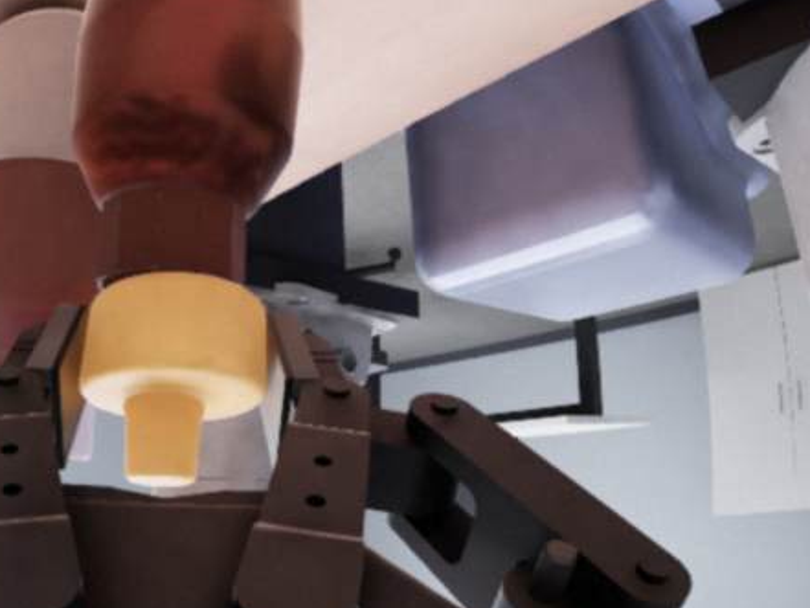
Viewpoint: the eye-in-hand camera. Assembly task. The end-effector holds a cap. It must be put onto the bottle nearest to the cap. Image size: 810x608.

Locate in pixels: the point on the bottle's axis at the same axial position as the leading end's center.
(168, 312)
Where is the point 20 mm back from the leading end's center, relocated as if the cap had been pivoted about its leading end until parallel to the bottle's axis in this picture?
(174, 397)
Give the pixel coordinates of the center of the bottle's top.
(169, 288)
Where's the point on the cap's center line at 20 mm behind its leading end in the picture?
(175, 393)
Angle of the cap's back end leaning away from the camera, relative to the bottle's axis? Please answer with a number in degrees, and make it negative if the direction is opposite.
-12
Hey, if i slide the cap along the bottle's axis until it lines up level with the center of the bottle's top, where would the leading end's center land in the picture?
(179, 286)
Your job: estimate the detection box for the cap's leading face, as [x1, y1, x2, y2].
[91, 269, 265, 342]
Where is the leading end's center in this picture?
(178, 310)
